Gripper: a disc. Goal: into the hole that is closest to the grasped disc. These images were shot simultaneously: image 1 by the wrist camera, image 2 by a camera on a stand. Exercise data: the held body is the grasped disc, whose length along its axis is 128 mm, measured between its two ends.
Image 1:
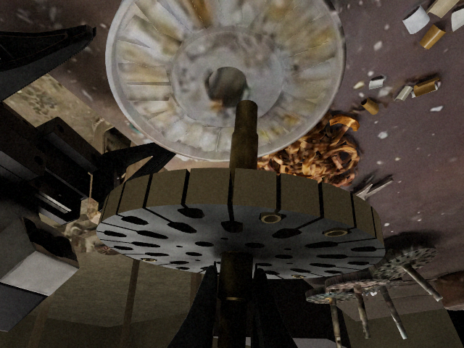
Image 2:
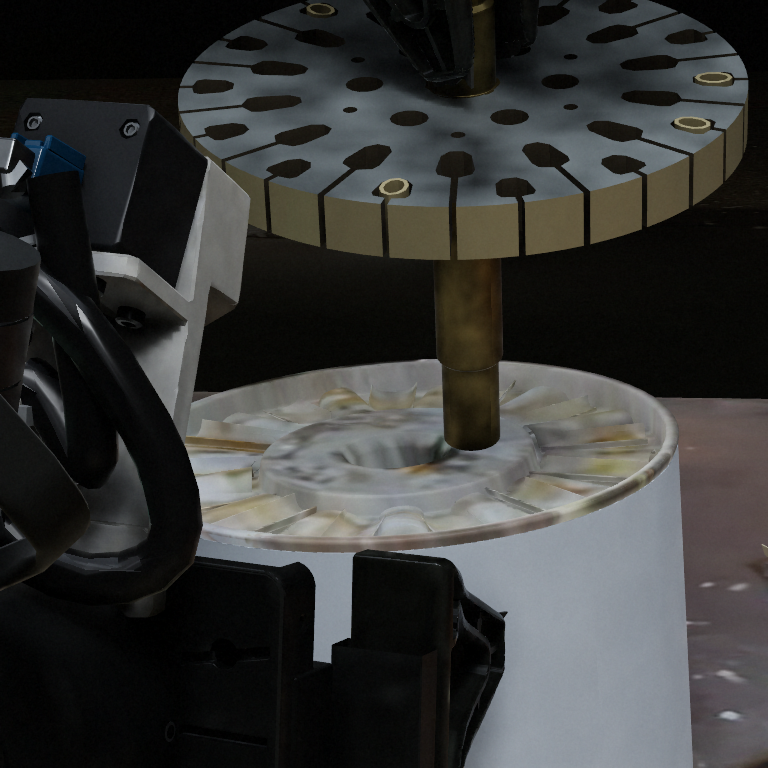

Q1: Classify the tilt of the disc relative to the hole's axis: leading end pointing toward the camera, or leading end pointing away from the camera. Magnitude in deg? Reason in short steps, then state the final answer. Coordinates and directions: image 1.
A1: If it were straight, the disc would be seen about 40° from end-on
It's seen about 49° from end-on
Its back end leans 49 - 40 = 9° away from the camera, so its leading end points toward the camera
Answer: toward, 9°

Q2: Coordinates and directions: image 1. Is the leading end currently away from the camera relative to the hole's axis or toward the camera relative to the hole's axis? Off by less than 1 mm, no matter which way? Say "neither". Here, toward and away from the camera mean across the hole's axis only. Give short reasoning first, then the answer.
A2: Image 1: leading end at (247, 106), hole at (227, 86)
Image 2: leading end at (472, 437), hole at (396, 449)
Let g be the gap along the axis, d the offset away from image 1's camera, and s the offset to the right in image 1
s ≈ 10.4 mm
In image 1 it looks 12.7 mm out along the axis: 0.59 g + 0.81 d - 0.04 s = 12.7
In image 2 it looks 1.6 mm out along the axis: 0.95 g - 0.21 d + 0.24 s = 1.6
Solving: g = 2.3 mm, d = 14.5 mm
Answer: away

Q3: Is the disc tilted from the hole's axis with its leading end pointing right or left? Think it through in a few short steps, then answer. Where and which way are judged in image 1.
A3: Leading end at (247, 106)
50 mm back along its center line: (242, 179)
If it were straight, that would be at (254, 171)
The difference has a component of 13.1 px left
At about 1.92 px/mm, that's 13.1 / 1.92 = 6.8 mm
Its back end leans asin(6.8 / 50) = 8° that way, so its leading end points right
Answer: right
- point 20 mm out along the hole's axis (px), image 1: (229, 109)
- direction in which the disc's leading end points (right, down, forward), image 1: [0.07, -0.88, 0.47]
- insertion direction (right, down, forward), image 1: [-0.05, -0.79, 0.61]
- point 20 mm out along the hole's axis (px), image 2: (390, 368)
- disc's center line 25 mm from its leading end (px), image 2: (469, 343)
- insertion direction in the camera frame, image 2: [0.07, 0.95, 0.30]
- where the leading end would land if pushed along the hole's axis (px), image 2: (472, 446)
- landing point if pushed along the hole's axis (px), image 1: (246, 104)
